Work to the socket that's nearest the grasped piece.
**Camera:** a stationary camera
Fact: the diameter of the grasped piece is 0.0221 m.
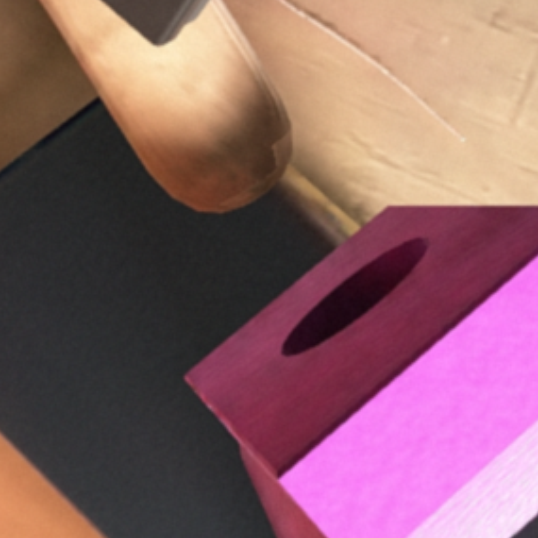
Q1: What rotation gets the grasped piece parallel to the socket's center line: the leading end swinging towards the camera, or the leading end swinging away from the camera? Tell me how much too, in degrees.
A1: Towards, 3°
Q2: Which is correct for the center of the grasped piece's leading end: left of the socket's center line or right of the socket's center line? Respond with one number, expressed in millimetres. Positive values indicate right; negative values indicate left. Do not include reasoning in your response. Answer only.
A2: -2.5
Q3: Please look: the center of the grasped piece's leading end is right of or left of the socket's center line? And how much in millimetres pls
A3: Left, 2.5 mm
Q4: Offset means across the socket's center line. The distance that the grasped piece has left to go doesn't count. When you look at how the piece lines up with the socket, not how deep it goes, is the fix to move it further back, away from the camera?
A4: No
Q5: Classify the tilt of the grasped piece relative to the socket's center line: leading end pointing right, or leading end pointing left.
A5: Left
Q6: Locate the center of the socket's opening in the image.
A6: (354,295)
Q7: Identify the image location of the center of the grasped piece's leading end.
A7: (254,196)
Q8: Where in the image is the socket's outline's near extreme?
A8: (367,311)
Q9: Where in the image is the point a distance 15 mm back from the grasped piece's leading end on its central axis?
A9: (199,108)
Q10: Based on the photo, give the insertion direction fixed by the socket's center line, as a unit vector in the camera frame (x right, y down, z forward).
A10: [0.59, 0.76, 0.28]
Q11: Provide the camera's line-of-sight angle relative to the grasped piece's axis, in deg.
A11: 81°
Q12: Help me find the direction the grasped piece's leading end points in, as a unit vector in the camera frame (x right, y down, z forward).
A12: [0.49, 0.81, 0.33]
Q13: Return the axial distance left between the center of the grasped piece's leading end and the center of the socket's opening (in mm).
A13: 20.0 mm
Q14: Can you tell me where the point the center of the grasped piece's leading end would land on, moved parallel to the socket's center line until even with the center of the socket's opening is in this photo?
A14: (336,298)
